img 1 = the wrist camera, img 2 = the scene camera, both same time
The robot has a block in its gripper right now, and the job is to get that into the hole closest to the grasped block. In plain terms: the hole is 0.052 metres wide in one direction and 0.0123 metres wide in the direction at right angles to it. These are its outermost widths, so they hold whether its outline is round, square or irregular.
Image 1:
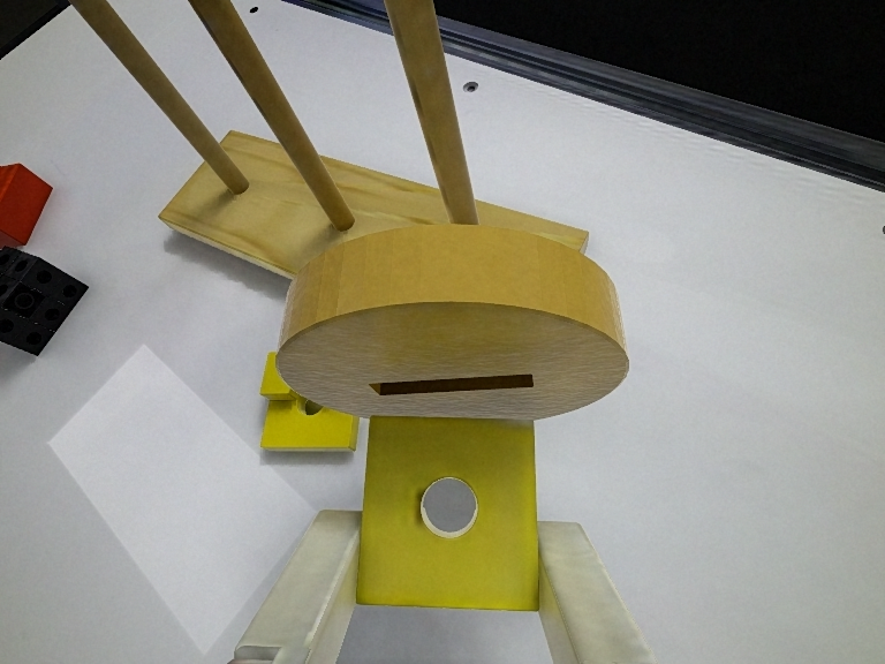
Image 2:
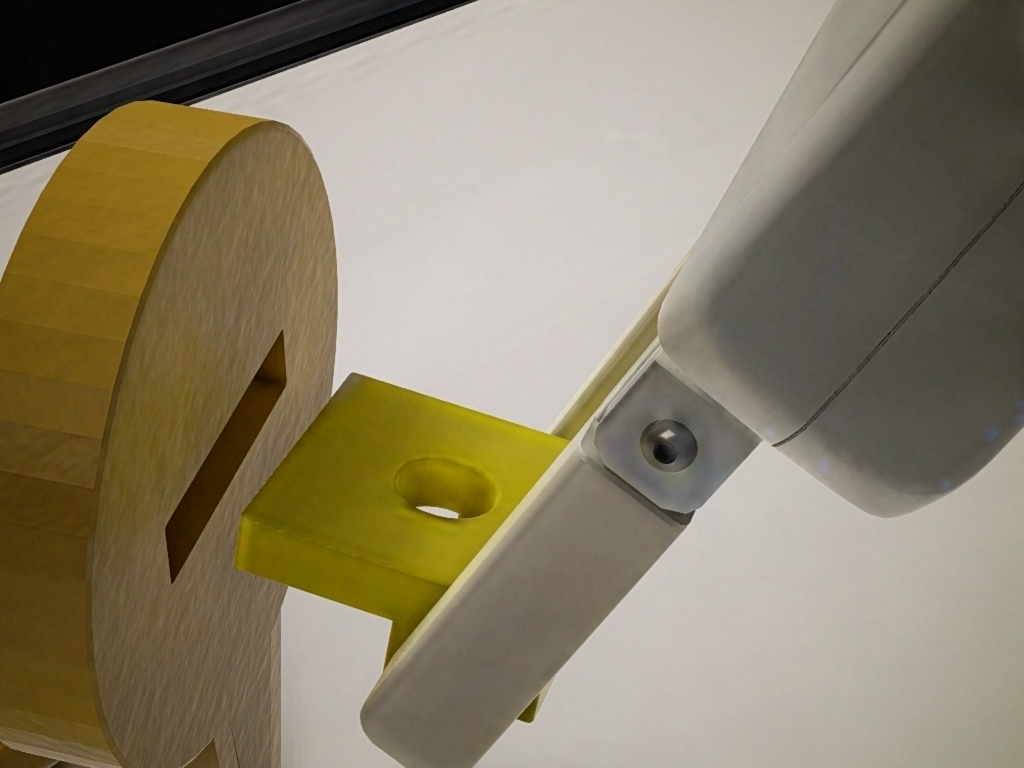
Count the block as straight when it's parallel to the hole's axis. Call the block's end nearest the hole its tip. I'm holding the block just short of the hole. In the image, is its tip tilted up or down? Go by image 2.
Up
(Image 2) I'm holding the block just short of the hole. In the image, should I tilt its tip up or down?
Down
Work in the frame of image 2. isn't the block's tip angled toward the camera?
yes
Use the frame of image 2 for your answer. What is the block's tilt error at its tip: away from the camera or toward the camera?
The tip is off by 3° toward the camera.
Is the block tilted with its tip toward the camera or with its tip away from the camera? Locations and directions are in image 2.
It's tilted 3° with its tip toward the camera.
